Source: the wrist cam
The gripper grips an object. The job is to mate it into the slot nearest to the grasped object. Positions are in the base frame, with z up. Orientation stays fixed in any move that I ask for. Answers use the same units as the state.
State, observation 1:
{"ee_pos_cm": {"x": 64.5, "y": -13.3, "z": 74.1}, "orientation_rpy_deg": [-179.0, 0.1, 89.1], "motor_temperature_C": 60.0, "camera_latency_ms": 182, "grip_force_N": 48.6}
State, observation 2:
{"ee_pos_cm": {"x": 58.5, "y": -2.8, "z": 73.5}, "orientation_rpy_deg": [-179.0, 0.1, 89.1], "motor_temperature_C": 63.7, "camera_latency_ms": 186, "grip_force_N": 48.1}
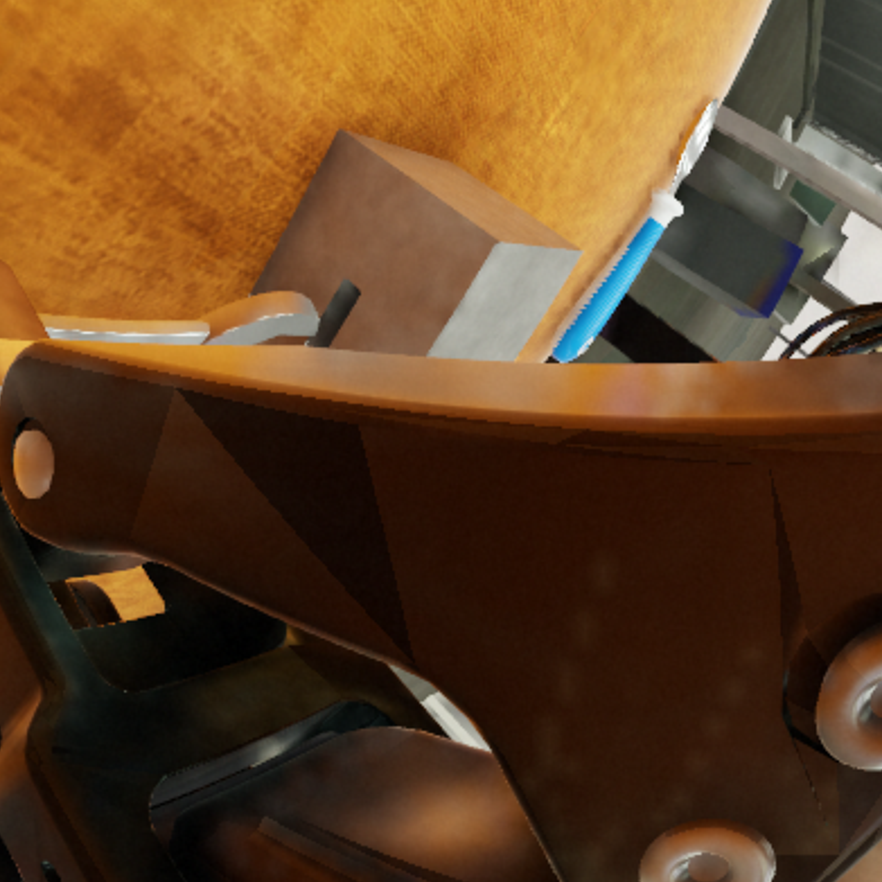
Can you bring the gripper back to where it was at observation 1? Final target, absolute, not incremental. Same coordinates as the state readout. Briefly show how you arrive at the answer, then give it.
Now at {"x": 58.5, "y": -2.8, "z": 73.5}
Move by {"x": 6.0, "y": -10.5, "z": 0.6}
x: 58.5 + 6.0 = 64.5
y: -2.8 - 10.5 = -13.3
z: 73.5 + 0.6 = 74.1
Answer: {"x": 64.5, "y": -13.3, "z": 74.1}
